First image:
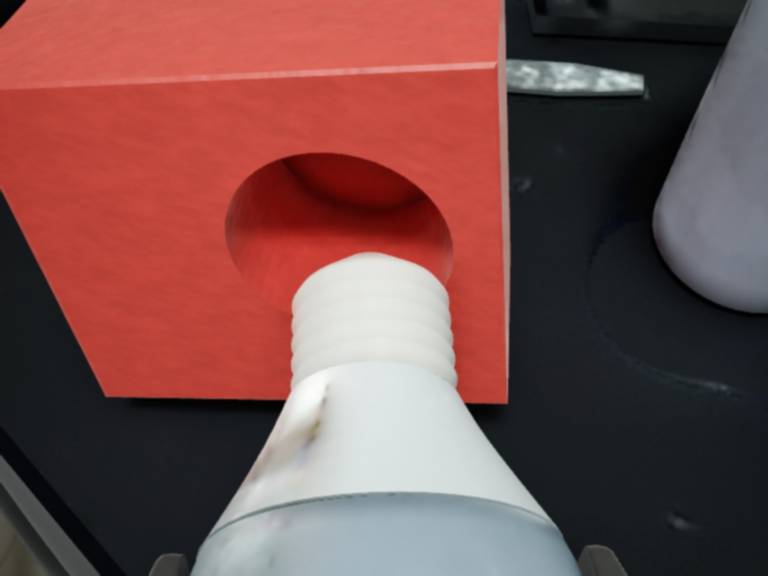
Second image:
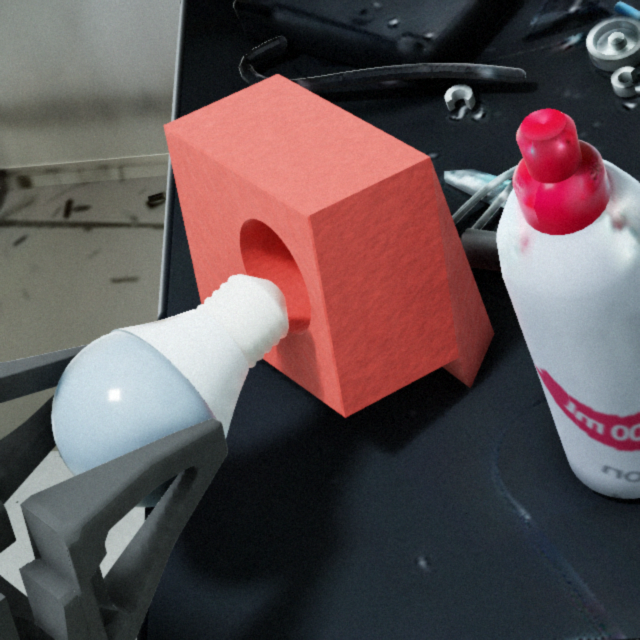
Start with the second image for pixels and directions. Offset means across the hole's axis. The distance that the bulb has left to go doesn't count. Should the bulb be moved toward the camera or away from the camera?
away from the camera
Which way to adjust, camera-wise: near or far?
Far.
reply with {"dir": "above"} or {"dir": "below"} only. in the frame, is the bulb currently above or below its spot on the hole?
{"dir": "below"}
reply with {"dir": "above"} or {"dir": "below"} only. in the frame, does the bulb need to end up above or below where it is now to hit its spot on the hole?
{"dir": "above"}
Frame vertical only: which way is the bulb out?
Toward the bottom
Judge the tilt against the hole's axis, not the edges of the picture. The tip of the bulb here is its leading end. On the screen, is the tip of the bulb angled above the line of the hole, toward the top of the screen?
Yes
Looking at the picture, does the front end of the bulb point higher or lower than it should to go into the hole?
higher
